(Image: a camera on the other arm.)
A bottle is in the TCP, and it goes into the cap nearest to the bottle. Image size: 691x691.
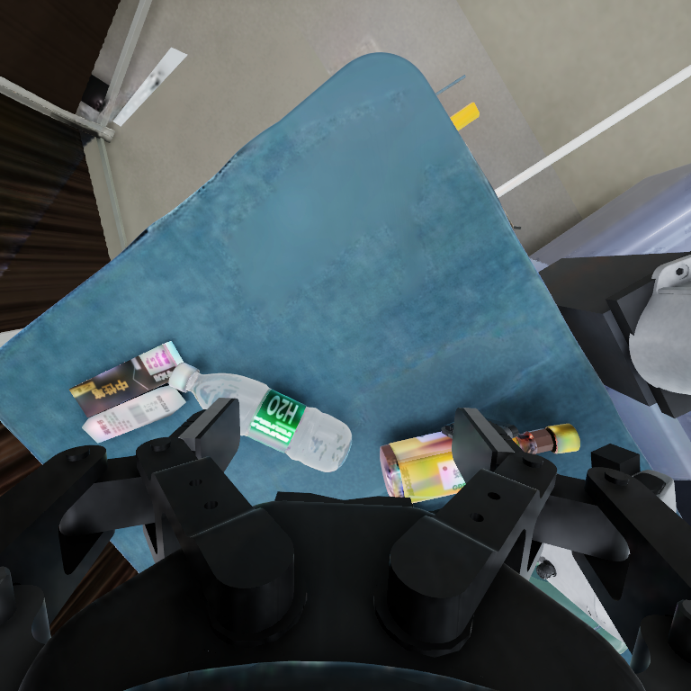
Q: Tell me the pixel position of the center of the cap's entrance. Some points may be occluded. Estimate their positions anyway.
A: [550, 440]
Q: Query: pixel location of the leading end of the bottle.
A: [546, 439]
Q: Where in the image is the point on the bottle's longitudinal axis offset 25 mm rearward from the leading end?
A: [526, 443]
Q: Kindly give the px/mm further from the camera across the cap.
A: 0.3
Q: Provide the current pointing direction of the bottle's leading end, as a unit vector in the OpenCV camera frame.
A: [0.98, -0.20, 0.06]
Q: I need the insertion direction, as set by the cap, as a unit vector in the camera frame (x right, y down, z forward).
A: [0.98, -0.16, -0.08]
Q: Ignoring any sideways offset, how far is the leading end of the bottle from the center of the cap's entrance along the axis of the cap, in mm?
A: 4.0 mm
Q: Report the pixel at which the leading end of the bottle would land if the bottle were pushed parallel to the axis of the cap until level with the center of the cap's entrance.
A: [549, 438]
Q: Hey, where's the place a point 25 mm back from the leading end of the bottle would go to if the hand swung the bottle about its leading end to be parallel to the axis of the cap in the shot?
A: [525, 442]
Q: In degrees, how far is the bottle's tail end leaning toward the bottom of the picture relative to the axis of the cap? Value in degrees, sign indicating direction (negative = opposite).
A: 4
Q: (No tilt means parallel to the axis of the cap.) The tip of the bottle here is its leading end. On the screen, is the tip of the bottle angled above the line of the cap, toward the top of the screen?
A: Yes
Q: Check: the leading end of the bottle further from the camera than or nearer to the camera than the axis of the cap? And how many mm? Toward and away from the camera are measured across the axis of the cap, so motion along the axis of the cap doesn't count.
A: Can't tell exactly from this view: probably between 10.0 mm nearer and 3.0 mm further. I'd look again from closer, or from another side.
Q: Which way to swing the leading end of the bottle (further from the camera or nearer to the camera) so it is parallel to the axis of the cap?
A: Nearer
